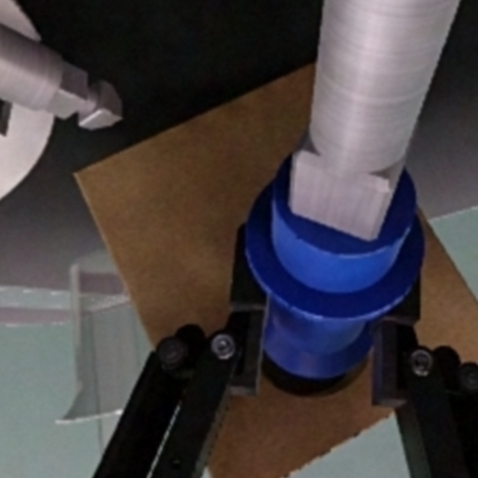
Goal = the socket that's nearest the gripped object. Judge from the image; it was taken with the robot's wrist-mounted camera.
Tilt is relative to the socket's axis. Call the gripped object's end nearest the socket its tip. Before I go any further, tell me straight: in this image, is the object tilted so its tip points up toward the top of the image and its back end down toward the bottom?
No
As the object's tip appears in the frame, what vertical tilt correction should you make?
Tip tilted up
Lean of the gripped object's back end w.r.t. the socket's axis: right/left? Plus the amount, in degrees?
1.8° right
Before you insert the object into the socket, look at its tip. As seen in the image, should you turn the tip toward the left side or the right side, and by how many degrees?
The right side, 1.8 degrees
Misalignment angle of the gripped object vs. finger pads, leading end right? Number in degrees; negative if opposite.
-0.1
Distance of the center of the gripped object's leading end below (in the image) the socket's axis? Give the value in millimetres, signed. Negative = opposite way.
-3
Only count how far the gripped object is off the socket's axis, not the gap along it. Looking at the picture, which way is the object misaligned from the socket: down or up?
Up
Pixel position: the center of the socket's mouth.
[310, 329]
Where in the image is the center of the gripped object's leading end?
[316, 316]
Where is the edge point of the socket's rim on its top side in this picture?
[310, 264]
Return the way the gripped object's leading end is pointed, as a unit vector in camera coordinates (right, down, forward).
[-0.05, 0.51, 0.86]
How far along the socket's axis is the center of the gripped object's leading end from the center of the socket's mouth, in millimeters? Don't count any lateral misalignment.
Can't tell exactly from nearly end-on: about 0 to 10 mm. A side view would settle it.
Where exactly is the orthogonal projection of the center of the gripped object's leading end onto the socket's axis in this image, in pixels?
[312, 326]
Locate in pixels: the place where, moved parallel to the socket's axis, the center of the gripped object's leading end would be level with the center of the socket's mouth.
[314, 319]
